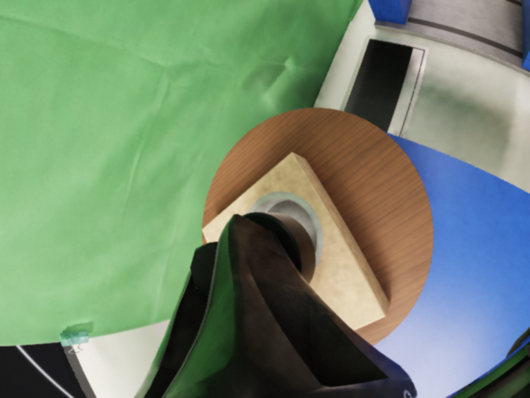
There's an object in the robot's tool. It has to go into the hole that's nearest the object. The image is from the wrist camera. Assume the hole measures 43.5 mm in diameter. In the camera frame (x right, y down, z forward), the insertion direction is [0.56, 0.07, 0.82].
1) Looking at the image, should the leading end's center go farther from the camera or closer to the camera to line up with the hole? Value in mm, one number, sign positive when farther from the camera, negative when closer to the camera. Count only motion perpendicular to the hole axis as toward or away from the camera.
4.0
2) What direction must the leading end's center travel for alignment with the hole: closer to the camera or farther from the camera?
Farther
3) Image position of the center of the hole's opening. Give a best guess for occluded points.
[278, 239]
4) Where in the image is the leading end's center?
[275, 257]
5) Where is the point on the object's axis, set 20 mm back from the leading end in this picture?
[249, 263]
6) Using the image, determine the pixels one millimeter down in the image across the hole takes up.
1.9
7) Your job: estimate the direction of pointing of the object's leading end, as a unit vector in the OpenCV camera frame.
[0.56, 0.06, 0.82]
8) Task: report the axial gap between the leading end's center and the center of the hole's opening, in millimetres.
11.8
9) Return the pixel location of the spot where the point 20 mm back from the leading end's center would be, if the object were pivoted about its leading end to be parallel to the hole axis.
[248, 263]
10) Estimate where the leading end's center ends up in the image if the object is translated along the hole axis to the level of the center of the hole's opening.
[287, 254]
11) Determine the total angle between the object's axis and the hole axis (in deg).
1
